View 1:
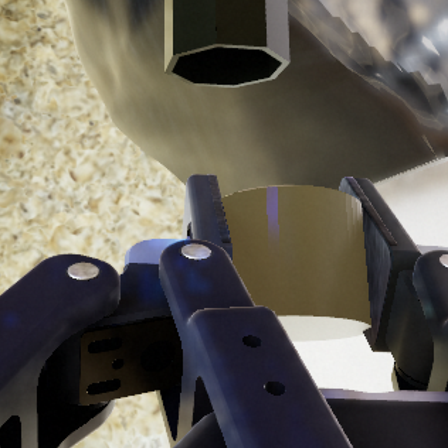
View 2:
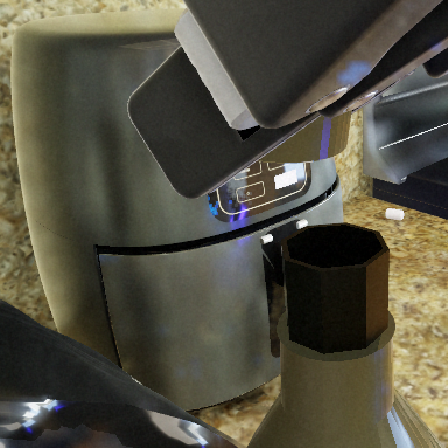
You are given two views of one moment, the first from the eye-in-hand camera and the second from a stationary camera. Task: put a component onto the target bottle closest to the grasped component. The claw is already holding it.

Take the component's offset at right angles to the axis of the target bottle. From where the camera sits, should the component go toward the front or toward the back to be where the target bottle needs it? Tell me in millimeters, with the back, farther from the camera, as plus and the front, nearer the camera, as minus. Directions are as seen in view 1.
-9.3 mm

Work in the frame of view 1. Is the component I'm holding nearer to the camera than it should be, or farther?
It's farther than it should be.

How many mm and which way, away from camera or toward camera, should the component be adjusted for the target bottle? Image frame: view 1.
9.3 mm toward the camera.

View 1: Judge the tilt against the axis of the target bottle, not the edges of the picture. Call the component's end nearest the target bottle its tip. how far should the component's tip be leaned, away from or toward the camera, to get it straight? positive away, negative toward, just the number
-9°

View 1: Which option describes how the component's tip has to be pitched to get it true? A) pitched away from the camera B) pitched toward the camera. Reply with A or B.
B

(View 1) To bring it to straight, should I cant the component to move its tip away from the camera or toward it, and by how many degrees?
Tip toward the camera, 9°

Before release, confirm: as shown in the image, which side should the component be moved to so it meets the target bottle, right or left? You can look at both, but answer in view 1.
Left

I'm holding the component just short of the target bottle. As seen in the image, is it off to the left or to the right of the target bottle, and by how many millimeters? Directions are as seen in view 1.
To the right, 11.4 mm

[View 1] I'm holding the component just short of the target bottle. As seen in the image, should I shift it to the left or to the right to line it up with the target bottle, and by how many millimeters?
To the left, 11.4 mm
